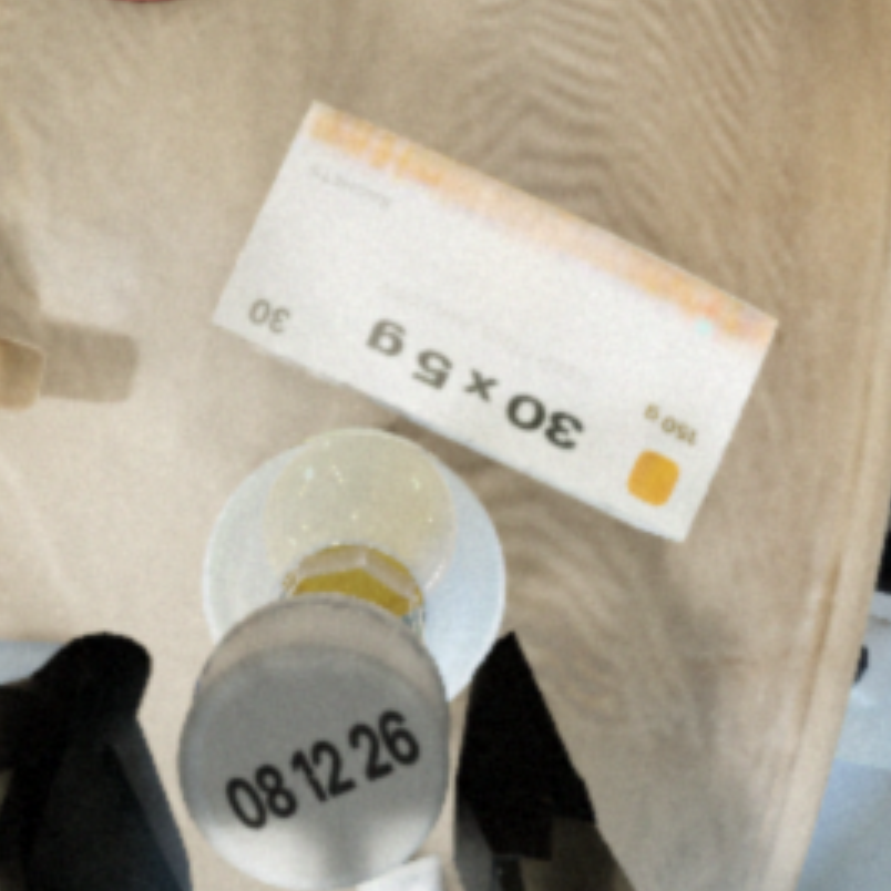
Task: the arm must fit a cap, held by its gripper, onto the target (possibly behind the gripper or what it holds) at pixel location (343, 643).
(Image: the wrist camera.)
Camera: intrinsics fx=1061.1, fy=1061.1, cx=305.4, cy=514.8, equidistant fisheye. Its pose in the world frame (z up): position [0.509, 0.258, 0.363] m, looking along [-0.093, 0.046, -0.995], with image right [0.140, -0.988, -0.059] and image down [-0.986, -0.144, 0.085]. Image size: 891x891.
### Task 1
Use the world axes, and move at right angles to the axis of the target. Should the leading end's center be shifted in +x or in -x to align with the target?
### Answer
+x
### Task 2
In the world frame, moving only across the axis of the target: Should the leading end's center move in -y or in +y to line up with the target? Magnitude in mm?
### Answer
-y, 1.6 mm
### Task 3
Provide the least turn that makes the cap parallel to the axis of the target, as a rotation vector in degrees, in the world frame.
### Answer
[0, 4, 0]
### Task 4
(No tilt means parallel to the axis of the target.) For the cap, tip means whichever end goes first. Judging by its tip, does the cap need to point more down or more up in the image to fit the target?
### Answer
down
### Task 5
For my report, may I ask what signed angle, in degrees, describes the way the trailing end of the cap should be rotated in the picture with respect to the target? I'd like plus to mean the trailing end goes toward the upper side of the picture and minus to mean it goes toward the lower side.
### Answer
+4°
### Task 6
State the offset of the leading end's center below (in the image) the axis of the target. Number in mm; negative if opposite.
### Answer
+2.6
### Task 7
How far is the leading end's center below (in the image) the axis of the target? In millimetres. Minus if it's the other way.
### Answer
+2.6
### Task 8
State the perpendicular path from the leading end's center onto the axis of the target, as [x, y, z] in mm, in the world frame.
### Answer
[2.9, -1.6, 0.0]
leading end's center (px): (322, 712)
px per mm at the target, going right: 6.5
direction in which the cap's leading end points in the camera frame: [0.07, -0.15, 0.99]
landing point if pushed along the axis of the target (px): (330, 660)
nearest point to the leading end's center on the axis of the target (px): (338, 692)
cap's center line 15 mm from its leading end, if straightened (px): (316, 747)
